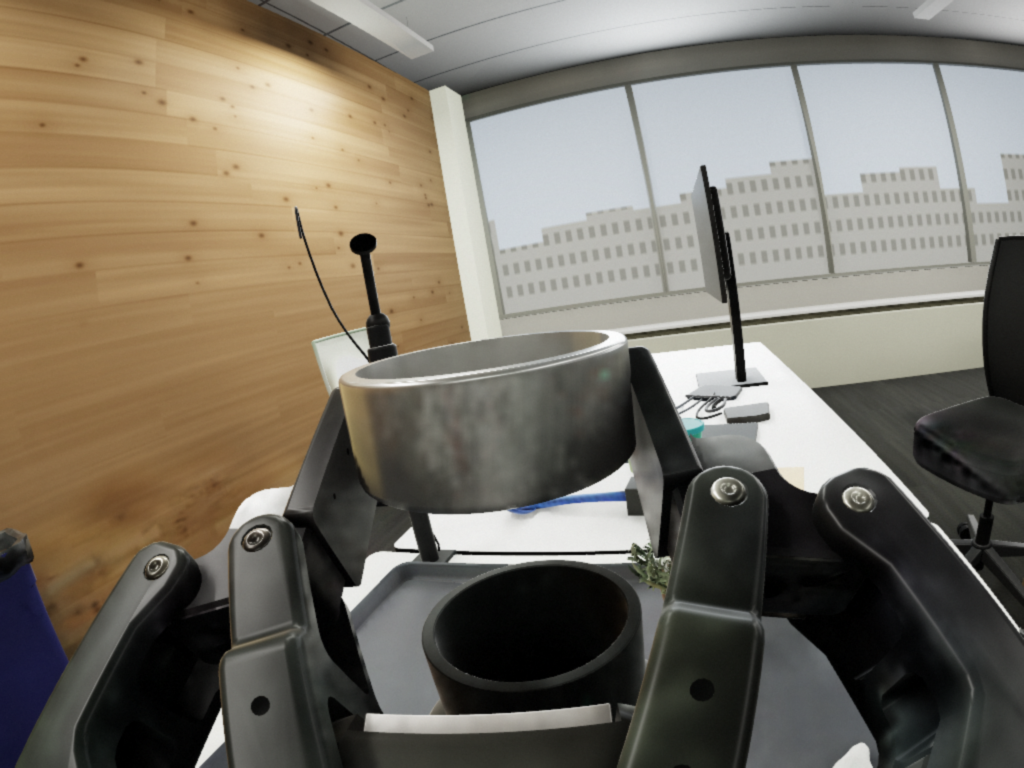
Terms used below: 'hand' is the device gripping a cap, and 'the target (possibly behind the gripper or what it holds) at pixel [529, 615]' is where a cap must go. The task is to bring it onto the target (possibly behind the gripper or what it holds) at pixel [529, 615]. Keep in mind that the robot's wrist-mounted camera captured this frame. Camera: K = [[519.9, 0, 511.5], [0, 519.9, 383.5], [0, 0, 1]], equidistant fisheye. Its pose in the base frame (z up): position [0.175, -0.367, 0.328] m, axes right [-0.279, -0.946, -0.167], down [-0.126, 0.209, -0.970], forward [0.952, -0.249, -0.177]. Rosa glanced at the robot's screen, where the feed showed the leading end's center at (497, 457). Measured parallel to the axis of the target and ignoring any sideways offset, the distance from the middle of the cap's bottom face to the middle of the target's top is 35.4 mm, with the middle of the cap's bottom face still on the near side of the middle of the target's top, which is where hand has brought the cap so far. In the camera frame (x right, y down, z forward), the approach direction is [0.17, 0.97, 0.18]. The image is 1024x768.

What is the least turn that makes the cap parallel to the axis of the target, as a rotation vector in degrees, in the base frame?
[-2, 0, 0]
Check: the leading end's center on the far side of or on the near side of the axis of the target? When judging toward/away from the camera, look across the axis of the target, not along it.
Far side
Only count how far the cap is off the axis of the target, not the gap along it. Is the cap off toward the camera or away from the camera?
away from the camera
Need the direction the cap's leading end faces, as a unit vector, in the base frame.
[0.01, 0.03, -1.00]
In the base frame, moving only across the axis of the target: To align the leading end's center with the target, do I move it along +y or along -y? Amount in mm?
+y, 1 mm
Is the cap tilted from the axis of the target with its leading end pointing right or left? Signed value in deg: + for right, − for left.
-1.7
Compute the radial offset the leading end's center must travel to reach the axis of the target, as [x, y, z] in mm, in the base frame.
[-6.0, 0.9, 0.0]
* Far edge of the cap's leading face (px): (491, 424)
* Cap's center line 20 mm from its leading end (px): (483, 361)
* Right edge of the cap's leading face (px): (630, 435)
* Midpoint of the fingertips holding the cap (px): (494, 394)
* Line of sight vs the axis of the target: 54.4°
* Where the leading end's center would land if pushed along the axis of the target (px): (525, 600)
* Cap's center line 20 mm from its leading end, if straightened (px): (480, 361)
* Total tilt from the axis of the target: 1.7°
